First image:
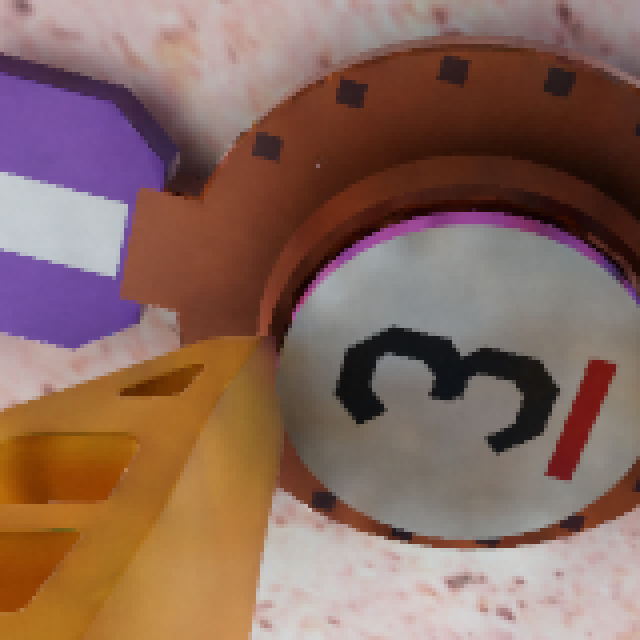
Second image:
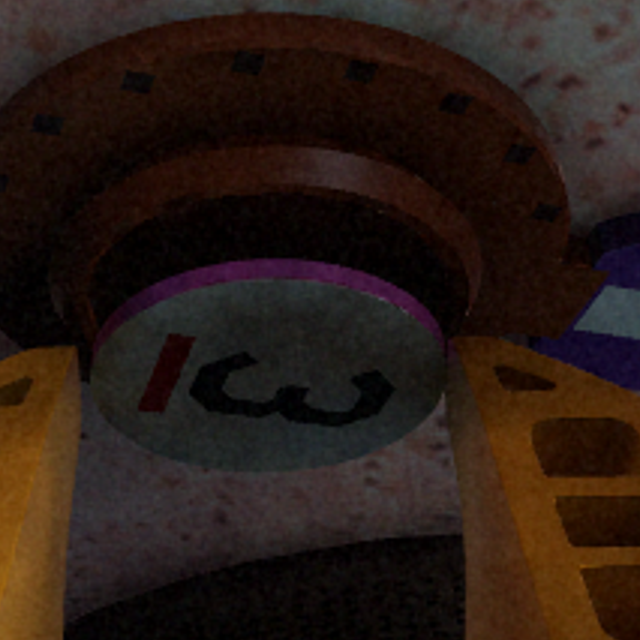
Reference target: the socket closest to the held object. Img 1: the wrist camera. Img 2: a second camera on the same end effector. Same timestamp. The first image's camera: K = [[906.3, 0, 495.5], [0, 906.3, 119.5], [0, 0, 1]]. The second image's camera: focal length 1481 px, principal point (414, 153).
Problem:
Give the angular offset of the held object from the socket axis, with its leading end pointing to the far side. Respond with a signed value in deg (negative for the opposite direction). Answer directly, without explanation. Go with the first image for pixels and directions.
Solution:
0

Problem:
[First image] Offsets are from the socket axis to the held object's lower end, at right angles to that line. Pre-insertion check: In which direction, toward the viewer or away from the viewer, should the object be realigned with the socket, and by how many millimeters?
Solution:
Away from the viewer, 3 mm

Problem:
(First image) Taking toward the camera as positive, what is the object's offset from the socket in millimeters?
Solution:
3 mm
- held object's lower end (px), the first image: (470, 375)
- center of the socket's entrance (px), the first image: (472, 368)
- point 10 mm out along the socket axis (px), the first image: (470, 428)
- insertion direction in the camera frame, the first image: [-0.01, -0.37, 0.93]
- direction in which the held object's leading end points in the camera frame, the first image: [-0.02, -0.37, 0.93]
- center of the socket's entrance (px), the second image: (269, 311)
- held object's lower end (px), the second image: (270, 361)
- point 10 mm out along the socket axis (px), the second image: (270, 386)
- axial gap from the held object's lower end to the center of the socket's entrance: 5 mm
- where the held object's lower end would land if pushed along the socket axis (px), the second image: (269, 325)
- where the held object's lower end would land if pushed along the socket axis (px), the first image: (471, 347)
